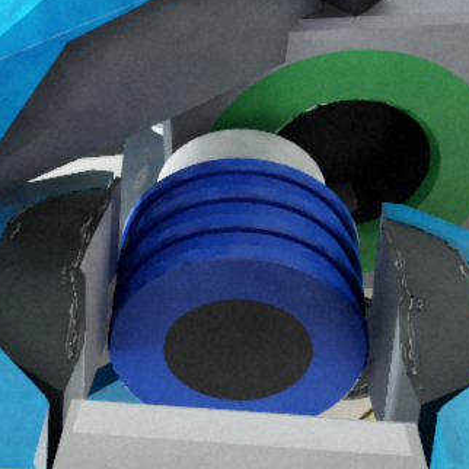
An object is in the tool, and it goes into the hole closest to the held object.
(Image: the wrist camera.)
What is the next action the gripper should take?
Swing the object's tail end 5.5° to the right and 3.4° further from the camera, pivoting on its leading end. Shift the object 20.5 mm to the right and 3.7 mm further from the camera. Then guide it straight in.
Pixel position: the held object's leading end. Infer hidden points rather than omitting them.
[241, 193]
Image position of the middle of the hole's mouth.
[346, 171]
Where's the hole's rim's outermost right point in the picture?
[435, 154]
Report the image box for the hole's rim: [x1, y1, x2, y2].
[257, 100, 434, 234]
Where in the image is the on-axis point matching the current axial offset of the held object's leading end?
[350, 187]
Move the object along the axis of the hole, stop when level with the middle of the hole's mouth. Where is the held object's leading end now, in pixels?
[238, 177]
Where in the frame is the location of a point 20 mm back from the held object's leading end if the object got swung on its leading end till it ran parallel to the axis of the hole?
[251, 271]
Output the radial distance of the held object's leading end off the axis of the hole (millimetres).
20.8
